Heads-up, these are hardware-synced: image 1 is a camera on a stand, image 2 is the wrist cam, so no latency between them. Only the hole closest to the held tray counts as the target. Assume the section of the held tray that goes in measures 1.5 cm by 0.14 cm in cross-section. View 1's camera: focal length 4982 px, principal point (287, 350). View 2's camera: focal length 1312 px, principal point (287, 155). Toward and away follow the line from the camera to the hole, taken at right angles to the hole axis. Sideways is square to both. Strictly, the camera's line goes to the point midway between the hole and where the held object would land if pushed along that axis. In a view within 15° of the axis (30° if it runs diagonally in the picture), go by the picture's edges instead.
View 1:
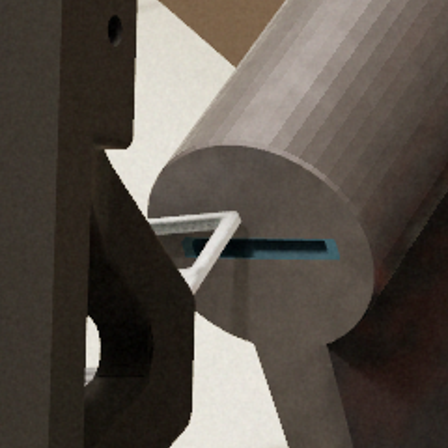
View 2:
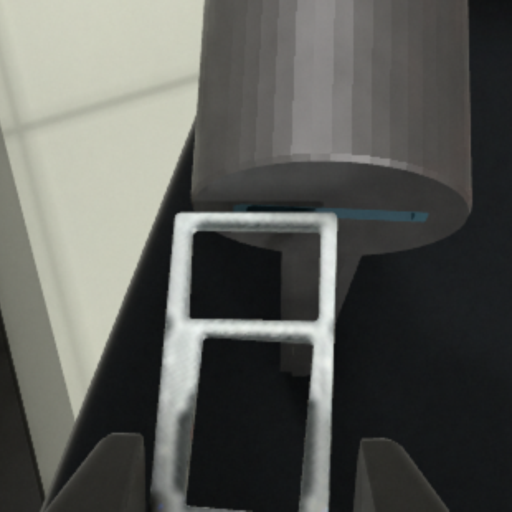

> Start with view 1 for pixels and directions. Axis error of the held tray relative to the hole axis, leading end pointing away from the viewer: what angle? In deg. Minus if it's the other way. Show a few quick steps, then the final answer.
Leading end at (180, 219)
20 mm back along its center line: (104, 332)
If it were straight, that would be at (103, 327)
The difference has a component of 3.0 px away from the viewer
At about 6.98 px/mm, that's 3.0 / 6.98 = 0.4 mm
Its tail end leans asin(0.4 / 20) = 1° that way, so its leading end points toward the viewer
Final answer: -1
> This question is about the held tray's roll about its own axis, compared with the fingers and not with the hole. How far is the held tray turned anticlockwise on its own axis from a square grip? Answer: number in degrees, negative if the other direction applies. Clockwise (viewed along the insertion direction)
6
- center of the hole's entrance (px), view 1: (259, 248)
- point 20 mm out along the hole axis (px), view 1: (184, 357)
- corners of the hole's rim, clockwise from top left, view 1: (190, 238), (324, 240), (329, 258), (195, 256)
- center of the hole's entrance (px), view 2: (330, 212)
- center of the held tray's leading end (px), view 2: (256, 212)
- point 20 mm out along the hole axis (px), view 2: (325, 424)
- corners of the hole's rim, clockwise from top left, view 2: (246, 204), (415, 212), (412, 220), (246, 213)
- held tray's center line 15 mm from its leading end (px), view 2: (248, 377)
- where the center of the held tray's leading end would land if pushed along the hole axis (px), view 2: (257, 190)
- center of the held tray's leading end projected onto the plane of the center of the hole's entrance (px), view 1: (188, 208)
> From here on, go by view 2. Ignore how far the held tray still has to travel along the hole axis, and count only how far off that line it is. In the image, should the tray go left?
No
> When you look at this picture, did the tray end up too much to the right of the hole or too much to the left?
left
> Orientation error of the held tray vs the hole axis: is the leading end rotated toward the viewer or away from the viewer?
toward
